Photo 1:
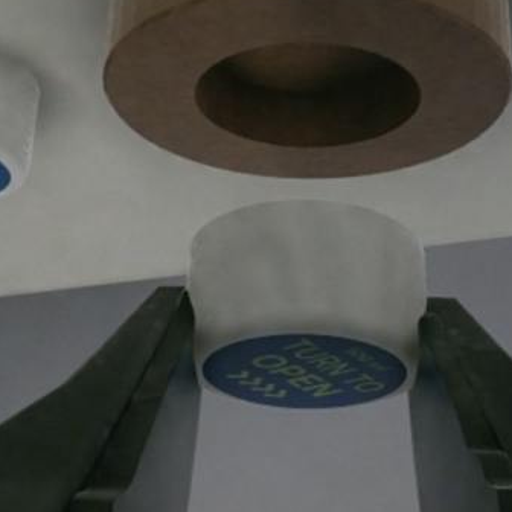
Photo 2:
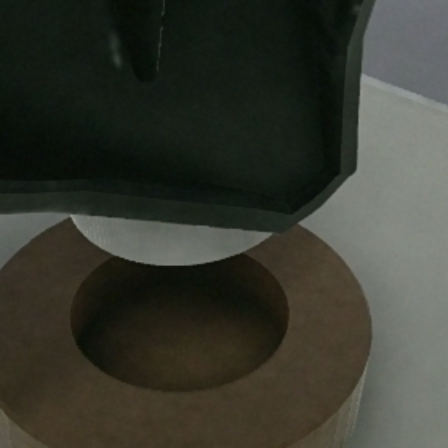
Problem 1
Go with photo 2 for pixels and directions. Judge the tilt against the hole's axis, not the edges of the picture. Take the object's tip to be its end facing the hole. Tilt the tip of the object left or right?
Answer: Left
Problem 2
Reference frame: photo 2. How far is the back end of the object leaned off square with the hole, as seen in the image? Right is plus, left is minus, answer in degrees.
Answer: -5°
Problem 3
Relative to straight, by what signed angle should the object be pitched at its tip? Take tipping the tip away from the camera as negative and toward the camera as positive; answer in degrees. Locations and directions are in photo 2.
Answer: +4°
